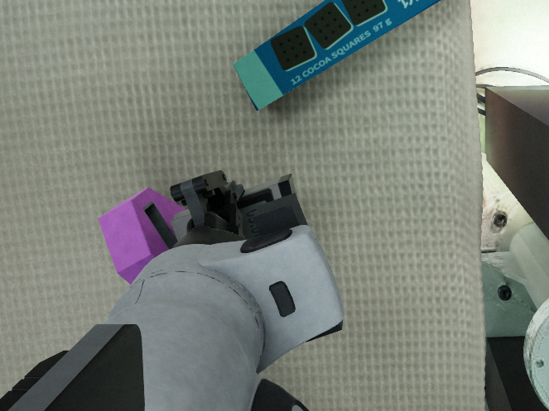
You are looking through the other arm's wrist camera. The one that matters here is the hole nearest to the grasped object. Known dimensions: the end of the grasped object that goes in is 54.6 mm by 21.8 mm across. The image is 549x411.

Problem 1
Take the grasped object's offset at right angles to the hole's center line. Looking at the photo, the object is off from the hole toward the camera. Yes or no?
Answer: No
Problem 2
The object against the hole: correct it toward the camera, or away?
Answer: toward the camera
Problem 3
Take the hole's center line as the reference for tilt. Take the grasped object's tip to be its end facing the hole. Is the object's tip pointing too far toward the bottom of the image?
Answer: No
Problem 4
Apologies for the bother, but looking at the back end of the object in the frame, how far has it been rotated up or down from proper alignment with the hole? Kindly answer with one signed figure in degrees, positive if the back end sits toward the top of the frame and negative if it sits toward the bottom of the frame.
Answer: -12°
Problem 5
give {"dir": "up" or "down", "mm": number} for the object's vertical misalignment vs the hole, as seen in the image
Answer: {"dir": "down", "mm": 14}
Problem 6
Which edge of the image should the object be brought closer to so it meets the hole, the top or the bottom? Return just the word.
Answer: top
